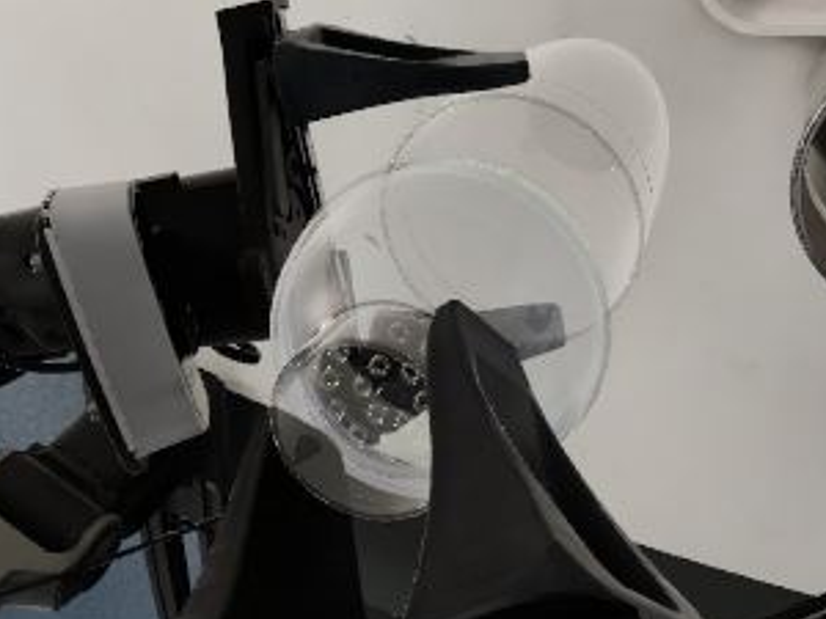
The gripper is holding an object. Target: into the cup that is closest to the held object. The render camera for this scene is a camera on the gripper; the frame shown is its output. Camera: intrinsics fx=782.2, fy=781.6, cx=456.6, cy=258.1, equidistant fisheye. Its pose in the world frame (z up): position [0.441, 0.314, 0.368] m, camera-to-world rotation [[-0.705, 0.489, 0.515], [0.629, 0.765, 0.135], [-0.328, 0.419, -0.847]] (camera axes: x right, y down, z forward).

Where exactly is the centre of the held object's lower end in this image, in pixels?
[458, 304]
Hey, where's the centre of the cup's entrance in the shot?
[507, 228]
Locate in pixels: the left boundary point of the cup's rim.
[384, 211]
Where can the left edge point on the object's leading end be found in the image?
[321, 284]
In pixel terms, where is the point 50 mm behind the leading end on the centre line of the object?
[403, 378]
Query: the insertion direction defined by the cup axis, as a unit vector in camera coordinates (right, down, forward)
[0.33, -0.42, 0.85]
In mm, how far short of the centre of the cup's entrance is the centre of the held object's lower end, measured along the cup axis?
37.1 mm
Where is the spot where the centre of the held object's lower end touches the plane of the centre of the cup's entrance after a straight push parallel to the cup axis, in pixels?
[496, 248]
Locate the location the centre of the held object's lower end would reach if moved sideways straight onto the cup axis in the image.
[469, 281]
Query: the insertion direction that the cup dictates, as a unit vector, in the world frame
[0.00, 0.00, -1.00]
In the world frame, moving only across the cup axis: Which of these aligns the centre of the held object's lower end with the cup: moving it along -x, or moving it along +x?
-x
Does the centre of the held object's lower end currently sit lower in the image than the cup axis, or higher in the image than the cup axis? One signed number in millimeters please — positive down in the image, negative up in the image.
+7.7
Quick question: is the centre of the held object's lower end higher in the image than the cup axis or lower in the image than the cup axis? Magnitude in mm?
lower, 7.7 mm
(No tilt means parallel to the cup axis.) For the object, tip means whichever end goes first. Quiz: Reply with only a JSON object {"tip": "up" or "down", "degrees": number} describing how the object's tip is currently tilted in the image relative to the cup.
{"tip": "down", "degrees": 10}
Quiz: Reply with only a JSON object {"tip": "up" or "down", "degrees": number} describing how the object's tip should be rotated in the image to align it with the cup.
{"tip": "up", "degrees": 10}
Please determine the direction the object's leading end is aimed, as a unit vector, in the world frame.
[0.18, 0.07, -0.98]
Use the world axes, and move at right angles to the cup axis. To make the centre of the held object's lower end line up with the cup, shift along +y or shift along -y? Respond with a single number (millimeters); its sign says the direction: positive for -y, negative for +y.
+3.6
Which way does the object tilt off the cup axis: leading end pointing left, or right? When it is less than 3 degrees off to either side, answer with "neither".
left
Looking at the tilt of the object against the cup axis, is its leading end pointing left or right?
left
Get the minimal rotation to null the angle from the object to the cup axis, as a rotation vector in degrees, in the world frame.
[-4, 10, 0]
